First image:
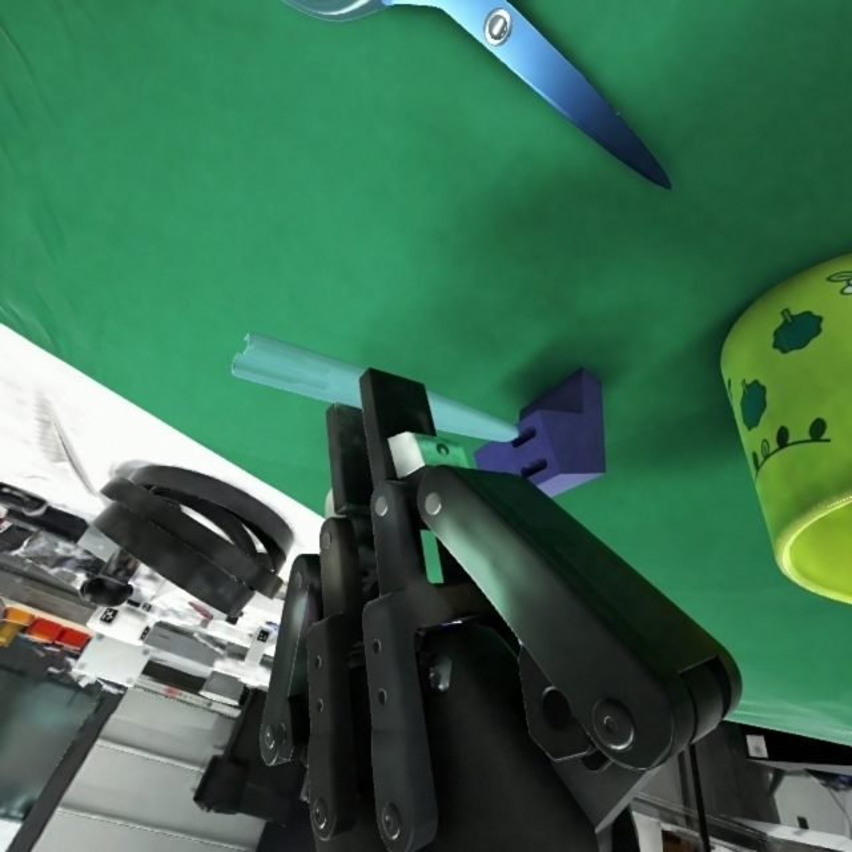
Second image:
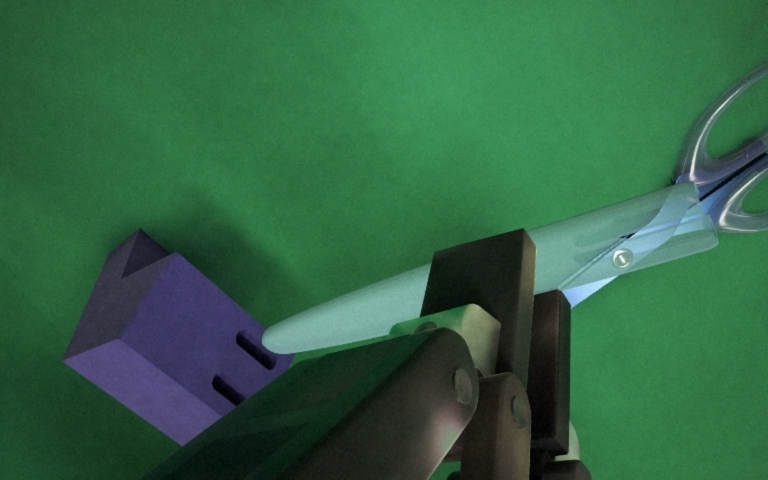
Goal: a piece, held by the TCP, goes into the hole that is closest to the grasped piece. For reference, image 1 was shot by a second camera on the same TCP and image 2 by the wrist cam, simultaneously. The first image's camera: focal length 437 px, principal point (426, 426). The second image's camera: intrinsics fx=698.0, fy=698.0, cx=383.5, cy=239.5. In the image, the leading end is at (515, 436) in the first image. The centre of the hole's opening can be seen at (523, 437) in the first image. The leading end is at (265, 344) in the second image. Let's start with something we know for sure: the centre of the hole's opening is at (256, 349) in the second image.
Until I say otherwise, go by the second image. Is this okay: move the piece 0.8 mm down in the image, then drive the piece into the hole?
No. Swing the piece's back end 10° toward the camera, pivoting on its leading end. Twist it 3° clockwise, as seen from its back end. Then make that move, and push it straight in.
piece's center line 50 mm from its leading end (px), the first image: (423, 408)
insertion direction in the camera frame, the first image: [0.83, 0.05, 0.56]
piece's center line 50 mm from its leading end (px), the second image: (422, 297)
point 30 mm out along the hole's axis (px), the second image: (331, 327)
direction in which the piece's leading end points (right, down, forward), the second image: [-0.82, 0.29, 0.49]
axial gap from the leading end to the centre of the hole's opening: 4.0 mm
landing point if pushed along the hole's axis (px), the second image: (256, 346)
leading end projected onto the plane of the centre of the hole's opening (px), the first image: (522, 436)
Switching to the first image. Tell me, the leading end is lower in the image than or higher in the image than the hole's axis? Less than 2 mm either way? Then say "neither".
neither
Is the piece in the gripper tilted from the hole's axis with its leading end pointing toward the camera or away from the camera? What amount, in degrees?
away, 3°
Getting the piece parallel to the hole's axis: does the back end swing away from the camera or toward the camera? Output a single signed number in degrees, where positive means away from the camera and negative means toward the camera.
3
